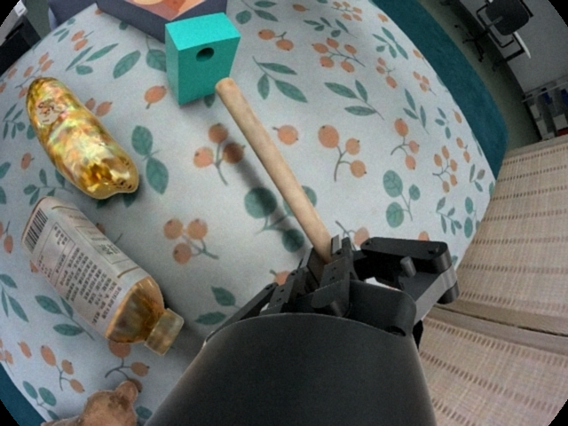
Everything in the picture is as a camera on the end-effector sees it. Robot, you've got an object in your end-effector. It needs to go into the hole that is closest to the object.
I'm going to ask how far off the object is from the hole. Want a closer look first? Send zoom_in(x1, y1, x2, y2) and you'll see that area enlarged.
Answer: zoom_in(150, 30, 290, 170)
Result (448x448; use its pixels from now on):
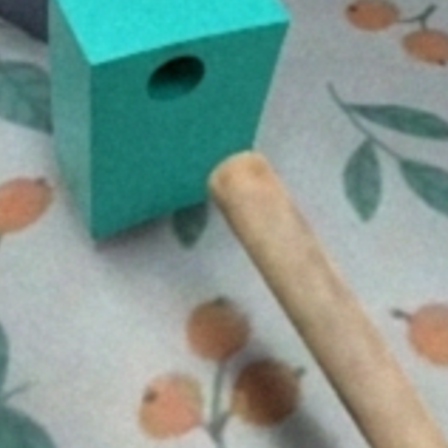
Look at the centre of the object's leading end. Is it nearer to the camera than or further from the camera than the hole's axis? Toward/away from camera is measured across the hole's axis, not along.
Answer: Nearer
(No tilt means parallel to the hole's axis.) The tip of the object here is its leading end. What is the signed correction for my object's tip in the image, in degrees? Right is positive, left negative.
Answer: 2°
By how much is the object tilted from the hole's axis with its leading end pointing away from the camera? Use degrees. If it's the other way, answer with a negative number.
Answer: -7
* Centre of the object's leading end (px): (228, 163)
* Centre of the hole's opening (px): (175, 78)
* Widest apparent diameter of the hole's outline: 64 px
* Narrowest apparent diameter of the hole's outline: 38 px
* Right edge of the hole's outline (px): (204, 62)
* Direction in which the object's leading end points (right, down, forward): [-0.53, -0.83, -0.17]
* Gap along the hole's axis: 34.8 mm
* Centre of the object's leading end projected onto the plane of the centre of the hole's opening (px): (175, 73)
